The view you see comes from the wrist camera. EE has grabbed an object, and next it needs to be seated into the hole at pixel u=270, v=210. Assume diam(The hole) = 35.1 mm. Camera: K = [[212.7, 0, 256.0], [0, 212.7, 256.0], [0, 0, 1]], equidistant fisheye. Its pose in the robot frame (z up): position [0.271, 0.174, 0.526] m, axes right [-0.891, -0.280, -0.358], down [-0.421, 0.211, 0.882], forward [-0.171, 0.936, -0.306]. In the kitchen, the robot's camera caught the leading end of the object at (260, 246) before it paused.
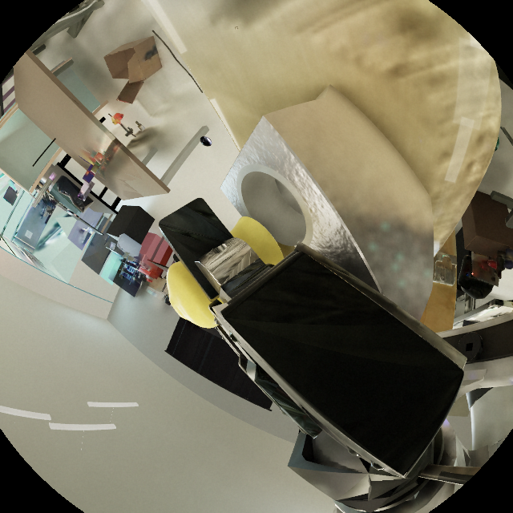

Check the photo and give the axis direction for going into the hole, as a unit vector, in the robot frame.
[-0.43, 0.00, -0.90]
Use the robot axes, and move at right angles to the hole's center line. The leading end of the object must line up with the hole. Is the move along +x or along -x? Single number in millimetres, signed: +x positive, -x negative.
8
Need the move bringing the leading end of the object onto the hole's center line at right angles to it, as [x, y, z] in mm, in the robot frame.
[7.5, -21.7, -3.6]
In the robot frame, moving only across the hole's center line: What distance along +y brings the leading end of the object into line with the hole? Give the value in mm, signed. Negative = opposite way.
-22
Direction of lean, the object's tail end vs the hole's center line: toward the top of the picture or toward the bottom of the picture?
up
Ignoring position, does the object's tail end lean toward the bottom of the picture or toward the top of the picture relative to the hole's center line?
up
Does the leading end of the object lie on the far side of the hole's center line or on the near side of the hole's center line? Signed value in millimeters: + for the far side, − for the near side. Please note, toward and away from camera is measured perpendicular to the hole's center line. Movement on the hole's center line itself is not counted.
21
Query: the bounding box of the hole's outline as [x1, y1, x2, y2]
[241, 171, 306, 245]
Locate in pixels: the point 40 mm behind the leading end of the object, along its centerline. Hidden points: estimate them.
(192, 296)
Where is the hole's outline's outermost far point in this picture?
(257, 224)
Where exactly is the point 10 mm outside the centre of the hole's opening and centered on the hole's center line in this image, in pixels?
(253, 224)
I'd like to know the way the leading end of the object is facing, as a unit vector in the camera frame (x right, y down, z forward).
[0.75, -0.55, 0.37]
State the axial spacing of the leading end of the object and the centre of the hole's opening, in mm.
4 mm
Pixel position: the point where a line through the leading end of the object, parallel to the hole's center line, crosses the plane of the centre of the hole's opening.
(266, 241)
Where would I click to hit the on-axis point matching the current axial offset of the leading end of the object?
(263, 216)
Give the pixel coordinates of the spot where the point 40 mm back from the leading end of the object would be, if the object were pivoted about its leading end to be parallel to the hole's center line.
(196, 302)
